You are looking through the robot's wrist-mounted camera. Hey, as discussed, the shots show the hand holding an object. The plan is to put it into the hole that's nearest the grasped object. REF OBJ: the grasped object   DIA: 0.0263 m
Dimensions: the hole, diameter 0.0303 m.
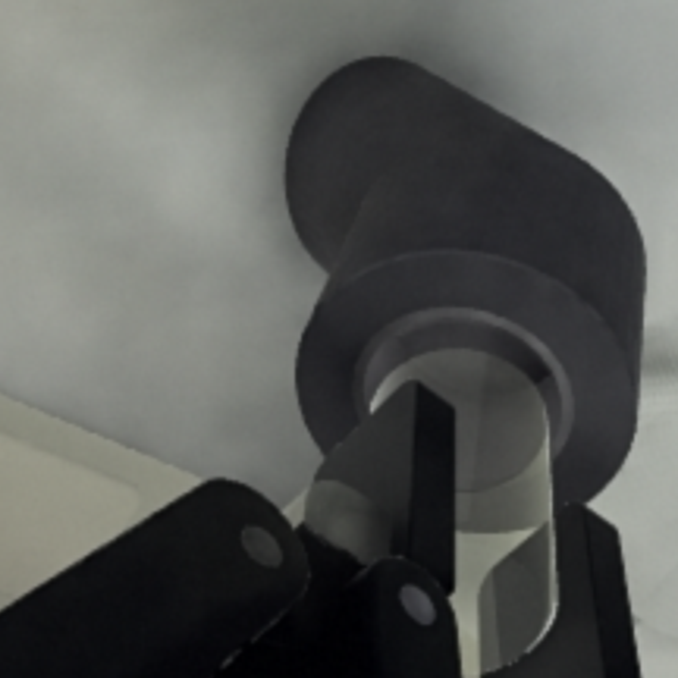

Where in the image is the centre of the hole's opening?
(461, 401)
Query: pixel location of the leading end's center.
(457, 423)
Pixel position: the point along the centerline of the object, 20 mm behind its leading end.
(456, 510)
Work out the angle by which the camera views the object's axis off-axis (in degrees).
36
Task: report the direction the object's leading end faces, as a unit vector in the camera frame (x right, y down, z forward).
[0.09, -0.47, 0.88]
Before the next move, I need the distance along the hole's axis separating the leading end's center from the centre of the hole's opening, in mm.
4.8
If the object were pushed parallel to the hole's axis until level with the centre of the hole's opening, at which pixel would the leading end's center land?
(462, 404)
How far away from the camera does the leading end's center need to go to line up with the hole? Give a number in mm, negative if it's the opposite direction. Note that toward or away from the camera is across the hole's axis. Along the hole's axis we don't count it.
-0.4
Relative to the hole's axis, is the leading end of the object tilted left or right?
Left
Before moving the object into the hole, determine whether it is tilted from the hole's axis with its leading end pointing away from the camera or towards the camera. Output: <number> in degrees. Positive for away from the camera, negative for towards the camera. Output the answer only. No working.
+2
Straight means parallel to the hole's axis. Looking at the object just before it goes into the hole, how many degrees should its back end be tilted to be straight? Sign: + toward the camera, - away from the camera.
-2°
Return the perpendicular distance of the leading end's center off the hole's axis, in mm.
0.5
